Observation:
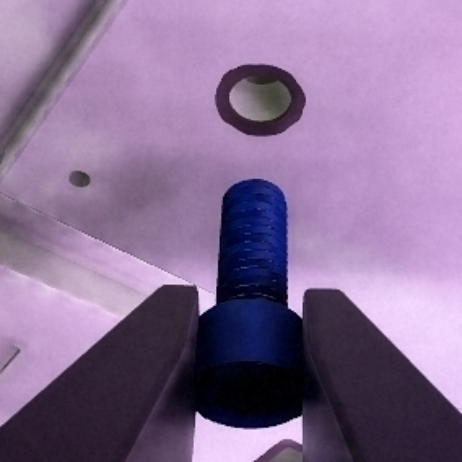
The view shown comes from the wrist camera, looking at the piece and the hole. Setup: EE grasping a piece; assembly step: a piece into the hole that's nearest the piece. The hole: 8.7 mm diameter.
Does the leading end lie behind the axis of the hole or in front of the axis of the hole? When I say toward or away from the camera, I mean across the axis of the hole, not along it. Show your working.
Leading end at [254, 202], hole at [260, 100]
Gap along the axis ≈ 17.9 mm
Pushed straight in, it lands at [258, 115]
Its miss has a component of 14.3 px away from the viewer
Scale that way ≈ 5.55 px/mm
Offset = 14.3 / 5.55 = 2.6 mm
Final answer: Behind

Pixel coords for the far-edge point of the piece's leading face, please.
[253, 224]

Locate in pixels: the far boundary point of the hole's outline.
[259, 125]

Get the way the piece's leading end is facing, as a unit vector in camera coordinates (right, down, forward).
[0.02, -0.66, 0.75]

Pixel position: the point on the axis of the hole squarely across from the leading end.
[256, 187]

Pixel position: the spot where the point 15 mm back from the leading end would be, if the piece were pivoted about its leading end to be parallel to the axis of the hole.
[250, 293]
